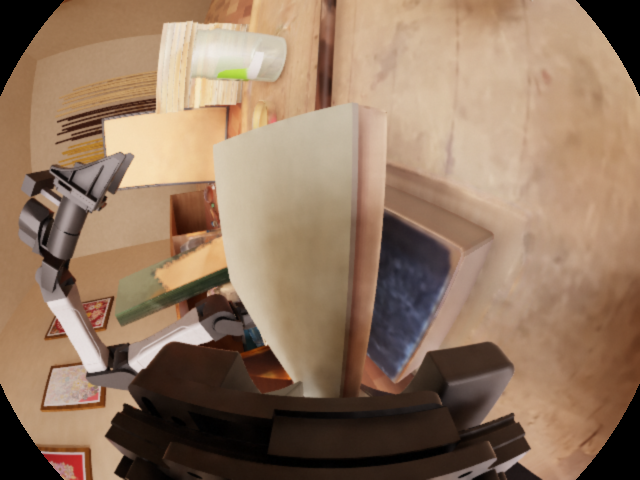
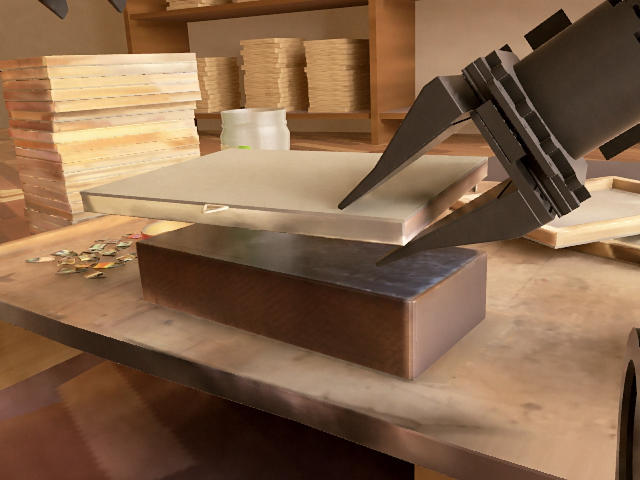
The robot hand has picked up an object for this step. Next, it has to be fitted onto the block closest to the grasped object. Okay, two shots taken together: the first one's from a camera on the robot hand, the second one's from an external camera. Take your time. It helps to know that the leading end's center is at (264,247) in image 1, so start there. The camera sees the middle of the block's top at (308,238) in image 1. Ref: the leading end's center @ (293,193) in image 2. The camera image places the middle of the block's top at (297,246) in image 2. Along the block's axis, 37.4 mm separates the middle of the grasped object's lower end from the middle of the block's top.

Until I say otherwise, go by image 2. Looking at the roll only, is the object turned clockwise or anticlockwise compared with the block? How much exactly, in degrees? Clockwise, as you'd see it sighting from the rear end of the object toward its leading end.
anticlockwise, 8°

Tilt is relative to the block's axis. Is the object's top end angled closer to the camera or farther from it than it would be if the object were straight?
It's angled closer to the camera.

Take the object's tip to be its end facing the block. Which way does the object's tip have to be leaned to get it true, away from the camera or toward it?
Toward

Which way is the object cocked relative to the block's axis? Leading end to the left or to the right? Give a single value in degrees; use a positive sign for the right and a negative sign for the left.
+1
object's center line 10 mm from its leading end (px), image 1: (252,250)
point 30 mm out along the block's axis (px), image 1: (274,244)
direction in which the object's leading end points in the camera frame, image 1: [0.84, -0.21, 0.51]
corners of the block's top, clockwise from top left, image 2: (130,242), (228,213), (489,250), (413,301)
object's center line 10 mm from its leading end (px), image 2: (292,178)
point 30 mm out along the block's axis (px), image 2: (295,203)
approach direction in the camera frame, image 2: [0.04, 0.96, 0.27]
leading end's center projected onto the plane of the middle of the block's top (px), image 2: (296,246)
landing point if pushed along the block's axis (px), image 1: (308,238)
